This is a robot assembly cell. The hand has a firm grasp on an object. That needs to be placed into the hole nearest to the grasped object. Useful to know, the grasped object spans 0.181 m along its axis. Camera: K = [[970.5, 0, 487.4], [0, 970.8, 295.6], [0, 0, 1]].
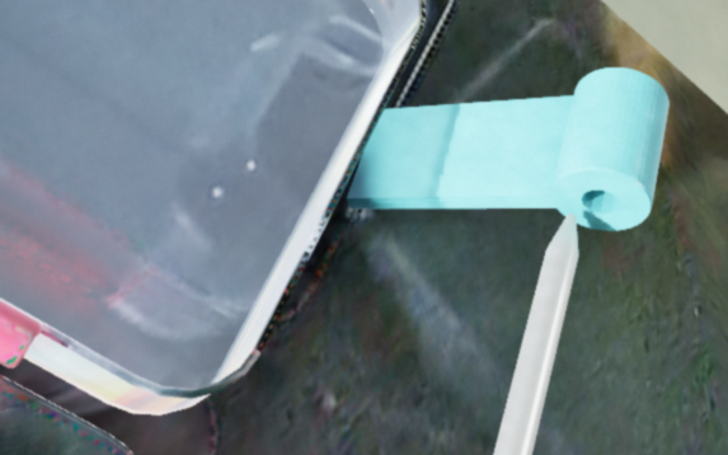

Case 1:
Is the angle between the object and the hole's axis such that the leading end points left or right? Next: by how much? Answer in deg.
right, 2°

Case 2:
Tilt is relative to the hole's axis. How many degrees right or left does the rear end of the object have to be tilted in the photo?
2° right.

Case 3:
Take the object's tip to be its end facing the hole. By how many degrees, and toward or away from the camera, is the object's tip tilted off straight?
3 degrees, away from the camera.

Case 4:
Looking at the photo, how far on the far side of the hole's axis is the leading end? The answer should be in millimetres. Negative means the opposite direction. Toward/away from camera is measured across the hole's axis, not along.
+1.5

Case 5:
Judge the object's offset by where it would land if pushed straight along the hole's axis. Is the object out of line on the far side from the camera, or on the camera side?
On the far side from the camera, 1.5 mm.

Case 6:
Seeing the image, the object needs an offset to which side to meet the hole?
The right

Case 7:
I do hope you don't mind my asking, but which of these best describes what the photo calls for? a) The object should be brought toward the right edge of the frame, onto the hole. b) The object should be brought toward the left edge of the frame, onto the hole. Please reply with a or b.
a
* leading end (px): [571, 216]
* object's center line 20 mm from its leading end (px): [547, 311]
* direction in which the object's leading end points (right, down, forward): [0.24, -0.81, 0.53]
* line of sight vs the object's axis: 52°
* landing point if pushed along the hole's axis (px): [574, 201]
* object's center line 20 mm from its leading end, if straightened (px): [549, 315]
